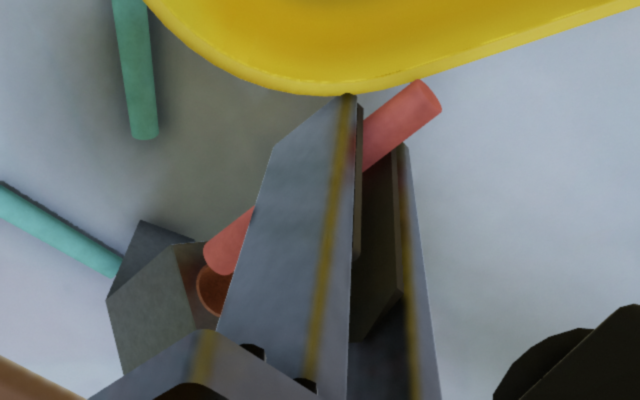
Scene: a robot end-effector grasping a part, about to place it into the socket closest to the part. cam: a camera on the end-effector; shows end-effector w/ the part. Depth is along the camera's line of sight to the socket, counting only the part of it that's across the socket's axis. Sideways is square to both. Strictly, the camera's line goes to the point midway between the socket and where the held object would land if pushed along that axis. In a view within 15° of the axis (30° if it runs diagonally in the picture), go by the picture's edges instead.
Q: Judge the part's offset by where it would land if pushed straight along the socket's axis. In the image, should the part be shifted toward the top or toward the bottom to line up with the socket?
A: Toward the bottom
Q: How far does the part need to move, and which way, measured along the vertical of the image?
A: 7.8 mm toward the bottom
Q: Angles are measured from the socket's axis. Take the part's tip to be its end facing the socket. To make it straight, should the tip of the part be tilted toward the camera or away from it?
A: The tip should be tilted 14° away from the camera.
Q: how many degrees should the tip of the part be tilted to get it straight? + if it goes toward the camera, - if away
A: -14°
